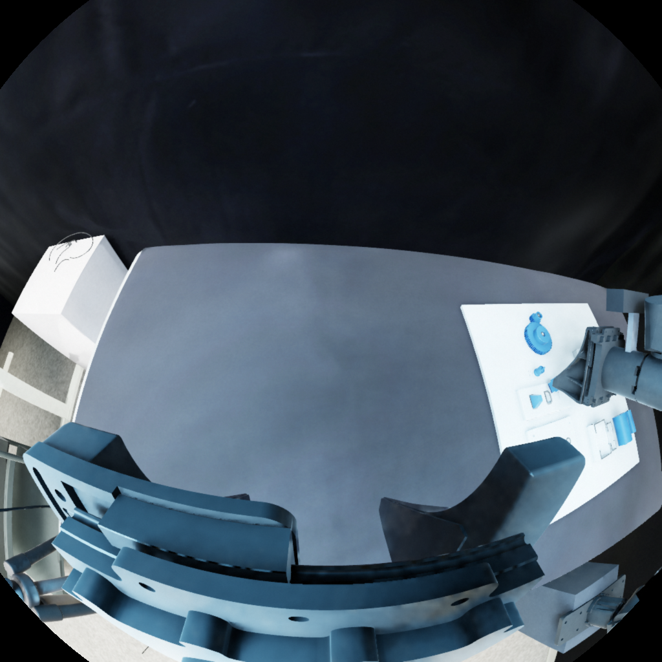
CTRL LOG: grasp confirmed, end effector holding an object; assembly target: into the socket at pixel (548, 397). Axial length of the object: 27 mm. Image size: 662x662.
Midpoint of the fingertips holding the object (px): (555, 381)
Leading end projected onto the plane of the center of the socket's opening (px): (546, 390)
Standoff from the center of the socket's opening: 12.3 mm
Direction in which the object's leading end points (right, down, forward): [-0.06, 0.54, 0.84]

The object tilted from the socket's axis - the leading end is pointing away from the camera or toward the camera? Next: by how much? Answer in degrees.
Hard to tell from this view: probably between 23° toward and 10° away. I'd look again from closer, or from another side.

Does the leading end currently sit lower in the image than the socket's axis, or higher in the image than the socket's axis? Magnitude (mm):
Higher, 11.9 mm
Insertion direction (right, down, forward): [-0.04, 0.49, 0.87]

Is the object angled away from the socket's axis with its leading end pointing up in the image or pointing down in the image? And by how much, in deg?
Hard to tell from this view: somewhere between 3° up and 30° down. I'd look again from closer, or from another side.
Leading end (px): (550, 387)
